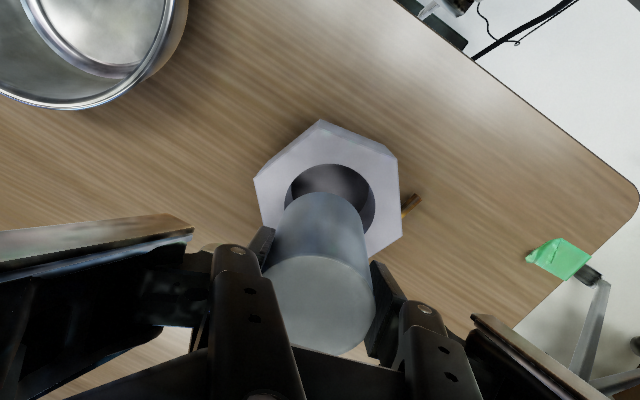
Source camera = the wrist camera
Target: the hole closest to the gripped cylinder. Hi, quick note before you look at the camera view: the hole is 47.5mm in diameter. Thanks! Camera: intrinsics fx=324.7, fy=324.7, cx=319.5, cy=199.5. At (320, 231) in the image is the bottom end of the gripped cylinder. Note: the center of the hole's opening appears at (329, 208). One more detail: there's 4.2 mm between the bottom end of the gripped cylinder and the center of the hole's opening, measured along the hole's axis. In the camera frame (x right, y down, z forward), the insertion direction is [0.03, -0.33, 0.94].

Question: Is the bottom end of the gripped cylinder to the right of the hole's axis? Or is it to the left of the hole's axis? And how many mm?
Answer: Left, 4.1 mm
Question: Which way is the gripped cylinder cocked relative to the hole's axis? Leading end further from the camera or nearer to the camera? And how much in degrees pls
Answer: Nearer, 1 deg
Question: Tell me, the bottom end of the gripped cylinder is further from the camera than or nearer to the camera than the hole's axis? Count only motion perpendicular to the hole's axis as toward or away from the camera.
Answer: Further
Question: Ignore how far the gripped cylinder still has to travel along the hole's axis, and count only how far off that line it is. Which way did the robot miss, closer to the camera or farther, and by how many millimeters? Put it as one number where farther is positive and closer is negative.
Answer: +11.2 mm
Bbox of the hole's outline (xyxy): [284, 163, 375, 248]
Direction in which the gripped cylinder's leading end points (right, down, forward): [0.05, -0.35, 0.93]
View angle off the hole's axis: 21 deg
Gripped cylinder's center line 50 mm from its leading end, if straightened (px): (316, 287)
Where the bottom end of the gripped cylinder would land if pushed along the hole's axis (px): (321, 227)
